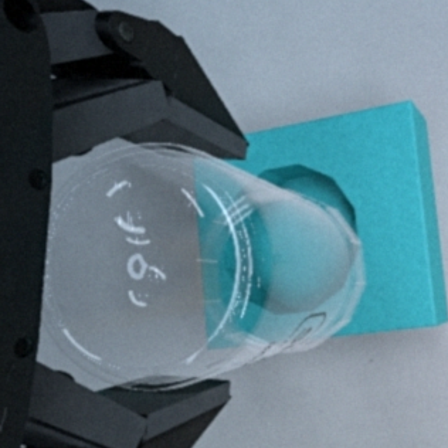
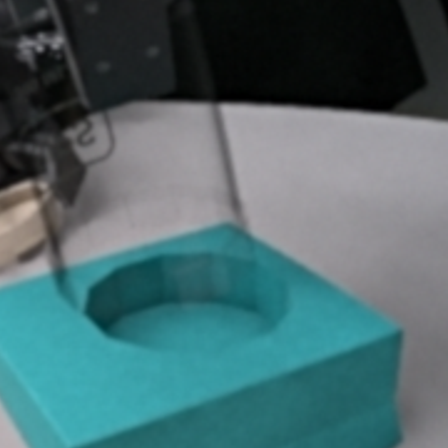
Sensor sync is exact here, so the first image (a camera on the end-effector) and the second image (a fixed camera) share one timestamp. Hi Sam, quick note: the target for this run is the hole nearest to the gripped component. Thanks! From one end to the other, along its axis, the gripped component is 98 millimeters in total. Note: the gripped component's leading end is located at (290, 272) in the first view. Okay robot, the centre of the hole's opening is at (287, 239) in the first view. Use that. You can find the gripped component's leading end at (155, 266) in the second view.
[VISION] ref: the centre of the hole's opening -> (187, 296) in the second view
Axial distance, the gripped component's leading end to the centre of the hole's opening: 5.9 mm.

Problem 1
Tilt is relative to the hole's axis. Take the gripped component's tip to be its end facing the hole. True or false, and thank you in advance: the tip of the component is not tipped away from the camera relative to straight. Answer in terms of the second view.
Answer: False
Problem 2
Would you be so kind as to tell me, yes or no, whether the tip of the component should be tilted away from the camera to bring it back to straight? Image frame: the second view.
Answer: No
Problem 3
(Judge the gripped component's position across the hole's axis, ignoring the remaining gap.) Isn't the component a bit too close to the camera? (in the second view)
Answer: No
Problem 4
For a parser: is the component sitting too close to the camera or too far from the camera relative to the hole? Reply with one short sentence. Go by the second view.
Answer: It is too far from the camera.
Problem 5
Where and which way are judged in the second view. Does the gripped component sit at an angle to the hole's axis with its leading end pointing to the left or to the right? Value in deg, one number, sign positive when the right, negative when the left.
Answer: 7
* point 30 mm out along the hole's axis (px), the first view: (250, 232)
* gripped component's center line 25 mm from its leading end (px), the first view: (265, 271)
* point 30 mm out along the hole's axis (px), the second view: (181, 218)
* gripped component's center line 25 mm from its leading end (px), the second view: (140, 206)
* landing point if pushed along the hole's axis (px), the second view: (157, 280)
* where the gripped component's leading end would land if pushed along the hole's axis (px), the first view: (296, 272)
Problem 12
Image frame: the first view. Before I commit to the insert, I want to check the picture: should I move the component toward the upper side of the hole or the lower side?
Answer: Move it toward the upper side in the picture.
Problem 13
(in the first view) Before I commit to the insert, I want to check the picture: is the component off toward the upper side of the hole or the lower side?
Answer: It's off toward the lower side in the picture.
